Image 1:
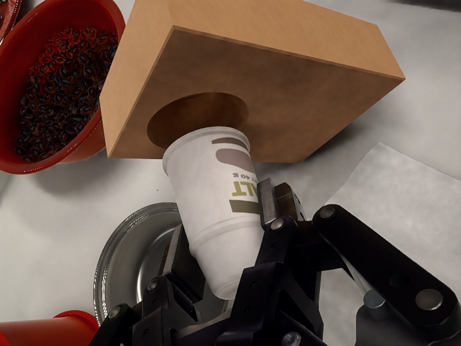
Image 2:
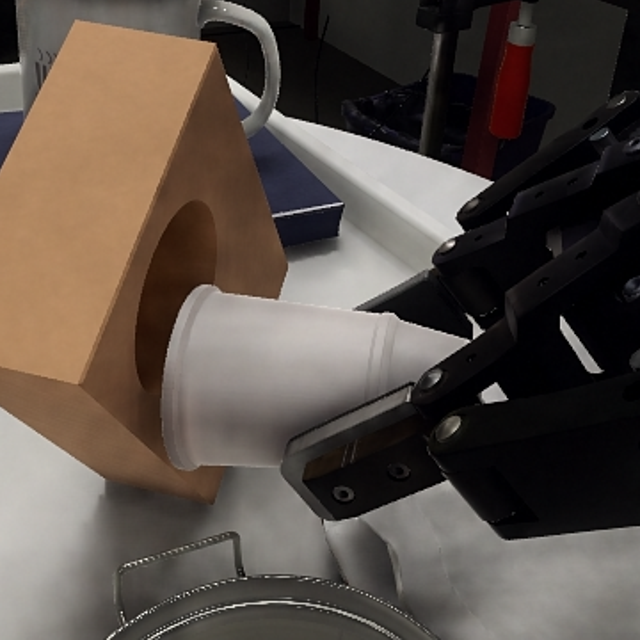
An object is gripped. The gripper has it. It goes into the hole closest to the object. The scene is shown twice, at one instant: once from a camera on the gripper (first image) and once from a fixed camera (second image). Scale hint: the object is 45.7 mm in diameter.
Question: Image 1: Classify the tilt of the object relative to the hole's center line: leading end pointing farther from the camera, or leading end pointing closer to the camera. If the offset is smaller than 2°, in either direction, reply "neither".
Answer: Farther
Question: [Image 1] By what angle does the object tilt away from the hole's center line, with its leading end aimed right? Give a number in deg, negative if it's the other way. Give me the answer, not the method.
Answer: -2
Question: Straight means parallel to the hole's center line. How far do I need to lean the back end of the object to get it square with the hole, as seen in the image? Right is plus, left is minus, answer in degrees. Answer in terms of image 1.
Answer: -2°
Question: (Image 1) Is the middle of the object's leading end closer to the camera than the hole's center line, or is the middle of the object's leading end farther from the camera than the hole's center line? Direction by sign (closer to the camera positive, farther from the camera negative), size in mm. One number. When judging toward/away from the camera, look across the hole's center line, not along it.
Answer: -18.9
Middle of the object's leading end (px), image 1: [206, 155]
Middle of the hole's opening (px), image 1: [199, 124]
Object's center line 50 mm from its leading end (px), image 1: [232, 243]
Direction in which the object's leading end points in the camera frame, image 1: [-0.27, -0.82, 0.50]
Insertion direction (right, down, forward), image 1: [-0.25, -0.89, 0.39]
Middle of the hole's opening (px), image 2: [179, 296]
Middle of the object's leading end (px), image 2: [194, 375]
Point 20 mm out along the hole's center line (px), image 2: [255, 312]
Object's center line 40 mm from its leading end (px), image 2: [351, 389]
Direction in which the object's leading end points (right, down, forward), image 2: [-0.99, -0.06, 0.12]
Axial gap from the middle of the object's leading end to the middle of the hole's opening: 7.0 mm
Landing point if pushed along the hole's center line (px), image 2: [168, 369]
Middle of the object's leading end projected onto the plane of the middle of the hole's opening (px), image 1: [203, 143]
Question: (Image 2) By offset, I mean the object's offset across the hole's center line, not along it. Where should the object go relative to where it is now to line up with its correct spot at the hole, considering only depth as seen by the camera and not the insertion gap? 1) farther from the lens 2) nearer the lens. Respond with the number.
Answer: 2
